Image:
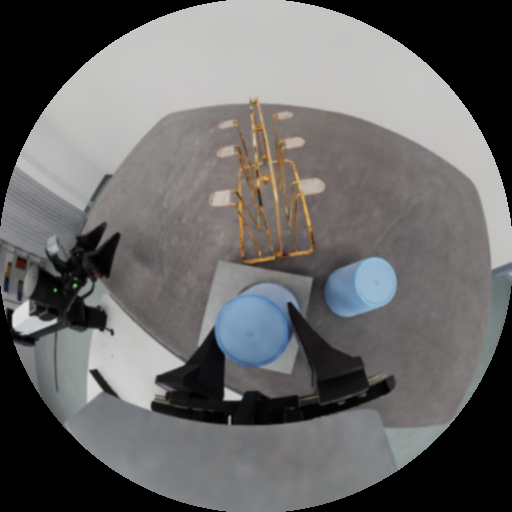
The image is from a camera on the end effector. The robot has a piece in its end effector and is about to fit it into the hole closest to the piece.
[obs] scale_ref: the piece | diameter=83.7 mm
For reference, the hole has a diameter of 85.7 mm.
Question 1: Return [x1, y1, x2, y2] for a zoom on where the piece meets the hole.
[180, 250, 330, 400]
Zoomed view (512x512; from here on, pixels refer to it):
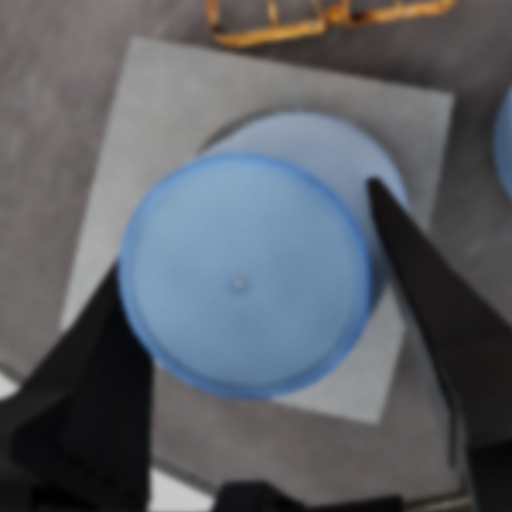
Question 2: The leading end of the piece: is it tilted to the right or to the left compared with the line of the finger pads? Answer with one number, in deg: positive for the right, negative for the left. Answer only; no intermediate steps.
0
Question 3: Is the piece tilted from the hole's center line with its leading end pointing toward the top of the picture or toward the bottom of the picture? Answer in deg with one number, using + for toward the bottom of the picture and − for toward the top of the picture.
-5
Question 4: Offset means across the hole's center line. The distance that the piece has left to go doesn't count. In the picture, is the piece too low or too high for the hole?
It's too low in the picture.
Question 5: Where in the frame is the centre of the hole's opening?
(280, 213)
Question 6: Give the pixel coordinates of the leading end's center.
(298, 220)
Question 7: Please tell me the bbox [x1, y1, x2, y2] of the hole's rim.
[177, 108, 388, 317]
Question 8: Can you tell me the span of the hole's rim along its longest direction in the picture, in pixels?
211 px
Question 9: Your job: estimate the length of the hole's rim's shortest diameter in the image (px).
209 px
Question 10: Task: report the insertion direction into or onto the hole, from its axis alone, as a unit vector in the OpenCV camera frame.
[0.19, 0.29, 0.94]
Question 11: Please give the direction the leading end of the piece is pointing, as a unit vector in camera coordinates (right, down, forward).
[0.18, 0.20, 0.96]
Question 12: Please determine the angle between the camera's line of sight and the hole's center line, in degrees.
9°
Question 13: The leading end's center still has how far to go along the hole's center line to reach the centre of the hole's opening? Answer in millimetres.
Unclear from nearly end-on: probably 0 to 17 mm. A look from the side would settle it.
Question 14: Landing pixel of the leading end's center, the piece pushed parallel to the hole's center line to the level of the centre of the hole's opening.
(301, 219)
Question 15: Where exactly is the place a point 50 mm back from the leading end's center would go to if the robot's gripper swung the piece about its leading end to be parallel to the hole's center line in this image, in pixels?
(278, 225)
